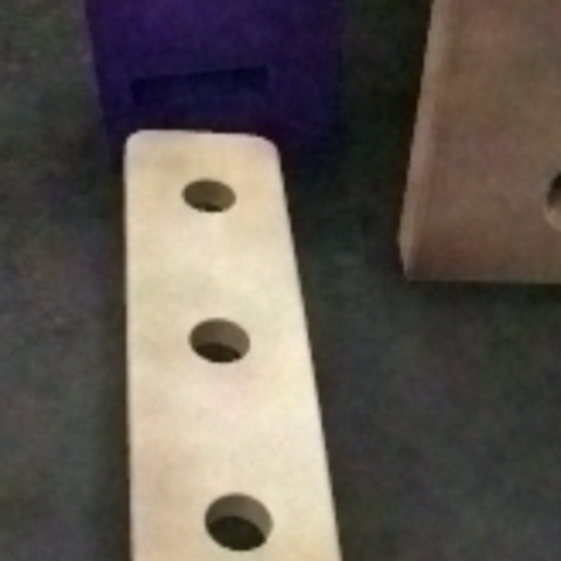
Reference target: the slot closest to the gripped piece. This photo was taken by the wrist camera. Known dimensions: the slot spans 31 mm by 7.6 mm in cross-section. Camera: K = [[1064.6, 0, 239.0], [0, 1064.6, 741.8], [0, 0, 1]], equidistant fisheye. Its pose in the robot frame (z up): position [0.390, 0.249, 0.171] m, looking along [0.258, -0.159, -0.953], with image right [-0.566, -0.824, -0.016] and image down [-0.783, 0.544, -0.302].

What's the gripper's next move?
Tilt the gripped piece's tail end 3 deg to the right and 3 deg away from the viewer, pivoting on its leading end. Twist it 8 deg anticlockwise, as seen from its tail end. Move the gripped piece 3.1 mm to the right and 3.3 mm away from the viewer. Then push it straight in.

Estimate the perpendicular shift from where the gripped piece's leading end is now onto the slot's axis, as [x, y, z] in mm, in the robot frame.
[-1.5, -3.1, -3.0]

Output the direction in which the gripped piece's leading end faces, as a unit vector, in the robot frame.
[0.86, -0.50, -0.05]

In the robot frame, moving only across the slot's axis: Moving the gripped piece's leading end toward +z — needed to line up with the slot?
No

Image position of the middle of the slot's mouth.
(202, 85)

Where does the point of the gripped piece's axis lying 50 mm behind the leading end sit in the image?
(213, 313)

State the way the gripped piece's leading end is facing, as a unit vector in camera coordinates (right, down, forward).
[-0.07, -0.93, 0.35]

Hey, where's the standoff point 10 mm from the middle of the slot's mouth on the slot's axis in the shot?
(208, 112)

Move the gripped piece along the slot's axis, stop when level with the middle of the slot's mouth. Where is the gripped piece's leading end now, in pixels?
(186, 76)
